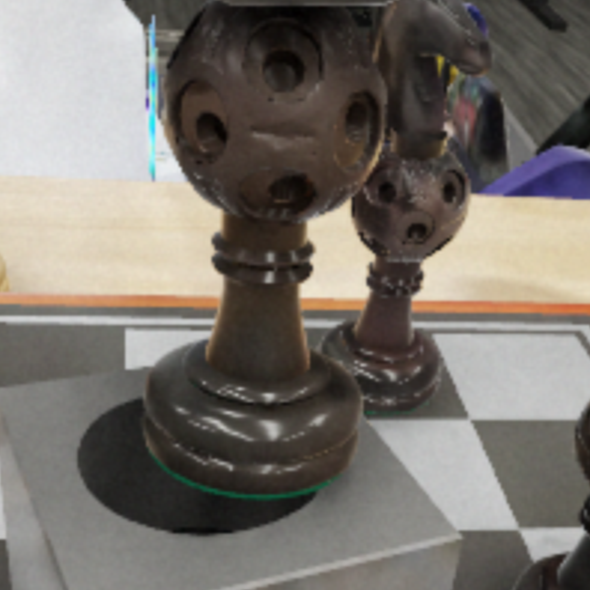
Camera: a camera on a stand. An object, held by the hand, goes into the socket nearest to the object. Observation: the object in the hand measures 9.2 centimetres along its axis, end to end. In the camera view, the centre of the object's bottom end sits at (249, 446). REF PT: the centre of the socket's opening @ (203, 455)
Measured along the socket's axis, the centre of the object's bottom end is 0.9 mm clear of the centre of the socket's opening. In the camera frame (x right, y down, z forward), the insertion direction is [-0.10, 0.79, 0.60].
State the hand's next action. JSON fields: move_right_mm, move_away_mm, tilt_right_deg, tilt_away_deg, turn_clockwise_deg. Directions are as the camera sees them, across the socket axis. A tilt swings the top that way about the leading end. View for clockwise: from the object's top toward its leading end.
{"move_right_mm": -6.3, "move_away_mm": -1.4, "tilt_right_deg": -1, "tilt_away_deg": -6, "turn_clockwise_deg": 0}
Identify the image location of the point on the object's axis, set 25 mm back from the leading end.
(264, 277)
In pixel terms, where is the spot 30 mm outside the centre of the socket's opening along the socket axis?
(210, 256)
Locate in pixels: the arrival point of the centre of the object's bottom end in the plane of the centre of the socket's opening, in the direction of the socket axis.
(249, 451)
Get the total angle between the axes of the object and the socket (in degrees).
6
